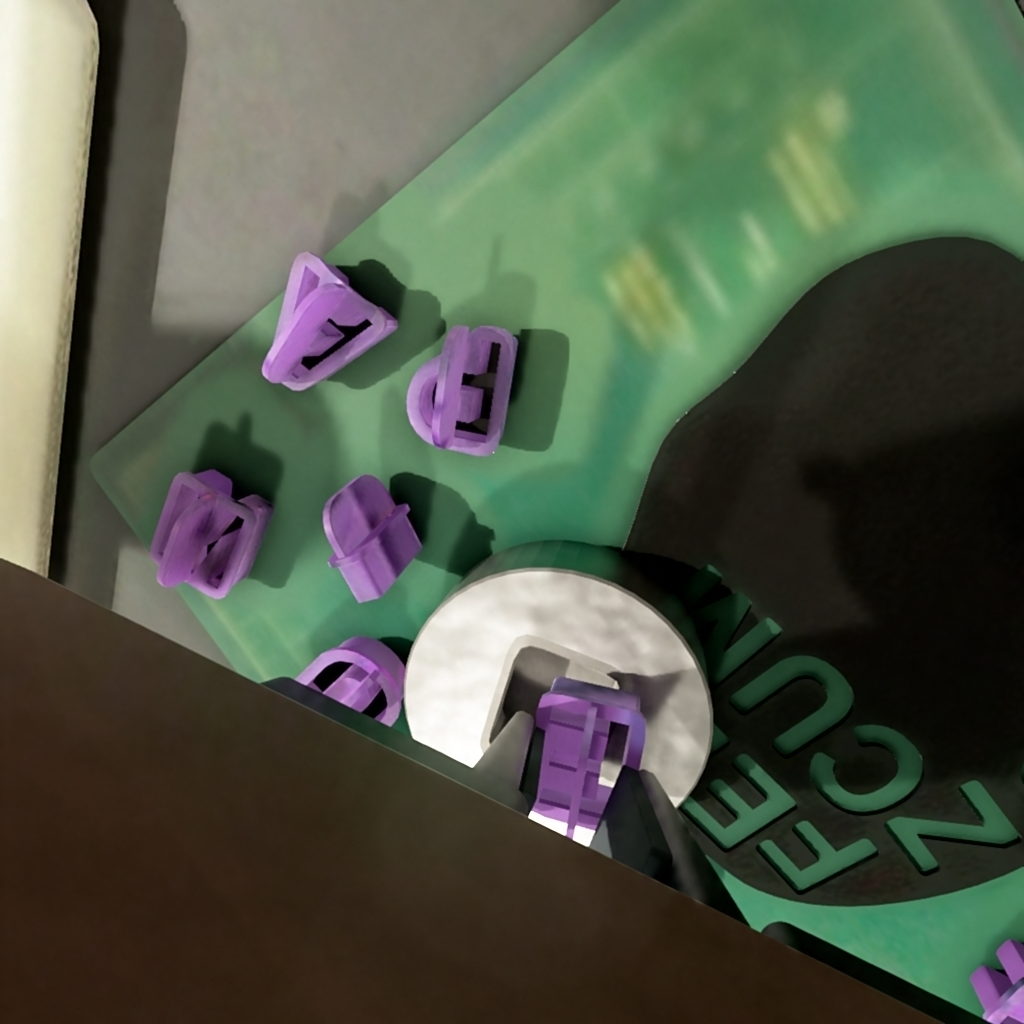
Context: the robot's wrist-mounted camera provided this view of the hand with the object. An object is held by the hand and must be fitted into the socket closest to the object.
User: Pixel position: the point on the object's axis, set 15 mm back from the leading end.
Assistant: [580, 775]
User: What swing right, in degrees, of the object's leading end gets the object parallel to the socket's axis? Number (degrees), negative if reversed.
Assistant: -1
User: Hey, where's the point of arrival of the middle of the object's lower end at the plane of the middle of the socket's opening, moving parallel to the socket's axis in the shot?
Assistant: [590, 726]
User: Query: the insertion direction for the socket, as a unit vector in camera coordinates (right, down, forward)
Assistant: [0.21, -0.25, 0.94]
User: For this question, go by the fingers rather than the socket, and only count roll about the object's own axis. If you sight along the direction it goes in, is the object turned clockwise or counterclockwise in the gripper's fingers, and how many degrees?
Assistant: Counterclockwise, 14 degrees
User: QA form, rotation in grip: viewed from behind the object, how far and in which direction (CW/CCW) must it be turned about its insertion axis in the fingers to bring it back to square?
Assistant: 14° CW
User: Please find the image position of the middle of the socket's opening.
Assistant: [550, 716]
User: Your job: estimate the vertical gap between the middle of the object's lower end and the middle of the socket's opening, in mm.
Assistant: 3
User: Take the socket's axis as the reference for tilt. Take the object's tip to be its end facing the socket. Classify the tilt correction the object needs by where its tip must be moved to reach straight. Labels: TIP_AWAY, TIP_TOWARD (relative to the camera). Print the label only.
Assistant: TIP_TOWARD
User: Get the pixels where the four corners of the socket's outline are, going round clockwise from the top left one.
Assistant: [521, 640], [625, 681], [578, 789], [481, 748]
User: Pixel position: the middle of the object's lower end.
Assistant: [588, 735]
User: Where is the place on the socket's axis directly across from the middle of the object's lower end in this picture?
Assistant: [548, 725]
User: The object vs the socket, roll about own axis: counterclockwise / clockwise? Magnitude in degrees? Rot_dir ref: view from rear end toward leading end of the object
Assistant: 11 degrees counterclockwise
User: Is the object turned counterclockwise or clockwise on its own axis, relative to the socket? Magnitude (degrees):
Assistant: 11 degrees counterclockwise
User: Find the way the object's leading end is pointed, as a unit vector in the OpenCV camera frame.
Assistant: [0.21, -0.18, 0.96]
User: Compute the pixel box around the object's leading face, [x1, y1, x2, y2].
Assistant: [538, 674, 641, 795]
